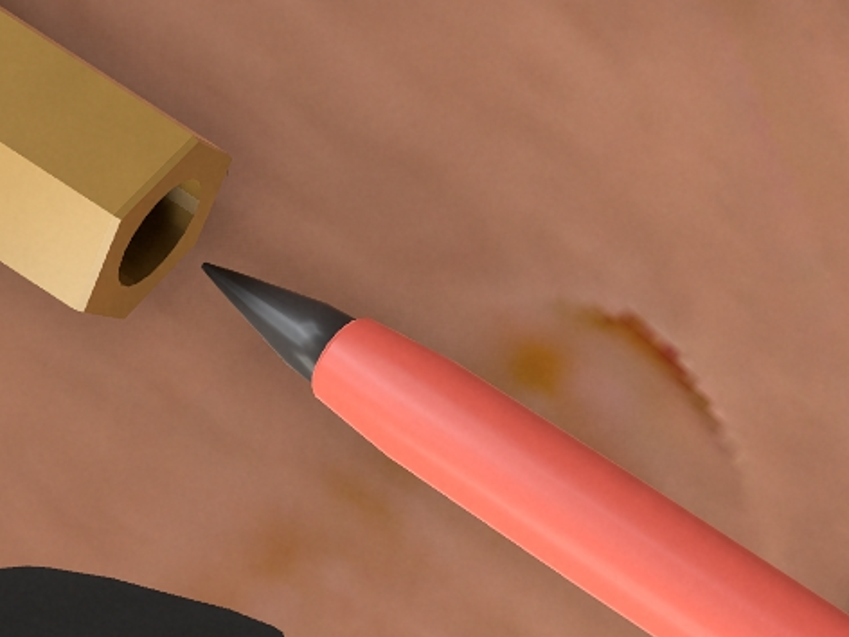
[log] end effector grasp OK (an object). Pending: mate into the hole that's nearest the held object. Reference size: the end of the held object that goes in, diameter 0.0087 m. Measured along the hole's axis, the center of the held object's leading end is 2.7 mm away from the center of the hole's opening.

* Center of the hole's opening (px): (160, 233)
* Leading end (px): (203, 265)
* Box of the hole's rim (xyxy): [118, 179, 200, 286]
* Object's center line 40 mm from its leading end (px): (618, 538)
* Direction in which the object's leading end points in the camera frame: [-0.84, -0.52, 0.19]
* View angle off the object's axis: 64 deg
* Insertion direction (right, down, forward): [-0.84, -0.54, 0.02]
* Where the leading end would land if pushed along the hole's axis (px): (174, 246)
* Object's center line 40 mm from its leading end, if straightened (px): (628, 541)
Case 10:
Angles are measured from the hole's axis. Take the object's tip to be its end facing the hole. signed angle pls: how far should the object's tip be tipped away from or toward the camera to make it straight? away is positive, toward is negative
-10°
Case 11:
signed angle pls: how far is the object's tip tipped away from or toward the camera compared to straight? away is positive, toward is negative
+10°
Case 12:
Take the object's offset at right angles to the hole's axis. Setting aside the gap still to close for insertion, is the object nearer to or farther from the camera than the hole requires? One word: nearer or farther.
farther
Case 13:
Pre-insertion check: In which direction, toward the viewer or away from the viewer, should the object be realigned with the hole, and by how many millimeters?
Toward the viewer, 4.7 mm
